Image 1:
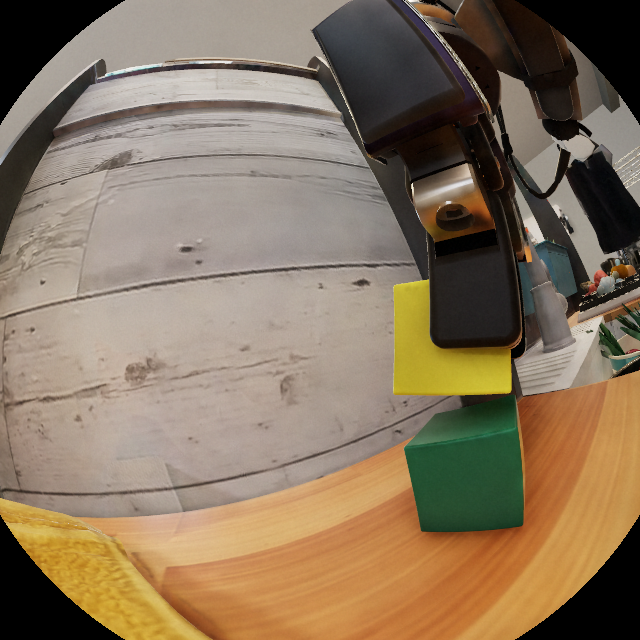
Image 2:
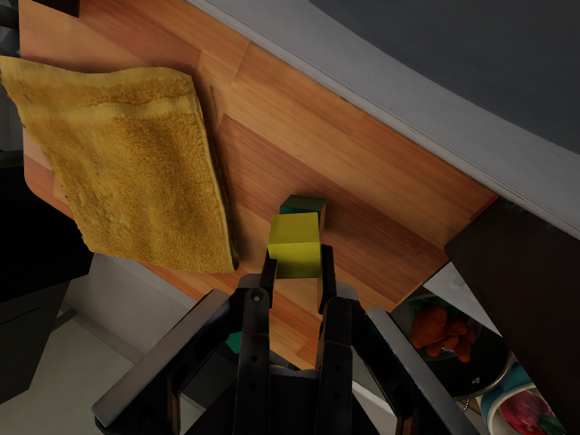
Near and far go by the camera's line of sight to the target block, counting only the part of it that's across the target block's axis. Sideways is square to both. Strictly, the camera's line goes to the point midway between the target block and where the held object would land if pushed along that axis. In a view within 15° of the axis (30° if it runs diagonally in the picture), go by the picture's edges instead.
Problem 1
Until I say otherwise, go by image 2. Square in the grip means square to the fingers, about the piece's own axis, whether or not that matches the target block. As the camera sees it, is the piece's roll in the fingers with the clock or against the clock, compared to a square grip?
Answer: against the clock
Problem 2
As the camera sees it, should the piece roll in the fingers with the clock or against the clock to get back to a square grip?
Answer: with the clock
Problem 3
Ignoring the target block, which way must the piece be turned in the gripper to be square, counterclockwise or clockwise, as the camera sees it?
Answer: It must be turned clockwise in the gripper.
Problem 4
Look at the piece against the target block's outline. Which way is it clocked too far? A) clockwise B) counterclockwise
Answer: B
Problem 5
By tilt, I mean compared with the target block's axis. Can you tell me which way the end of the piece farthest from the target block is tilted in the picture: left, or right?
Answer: Right
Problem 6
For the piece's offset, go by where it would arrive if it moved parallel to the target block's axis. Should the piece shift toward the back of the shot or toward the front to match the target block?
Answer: Toward the back
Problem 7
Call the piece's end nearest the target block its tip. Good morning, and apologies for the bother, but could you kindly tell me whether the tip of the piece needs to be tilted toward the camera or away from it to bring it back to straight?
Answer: Away
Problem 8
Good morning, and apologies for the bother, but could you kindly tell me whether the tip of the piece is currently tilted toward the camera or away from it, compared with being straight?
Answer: Toward
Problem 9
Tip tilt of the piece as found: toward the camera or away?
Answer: As found, the tip is tilted 6° toward the camera.
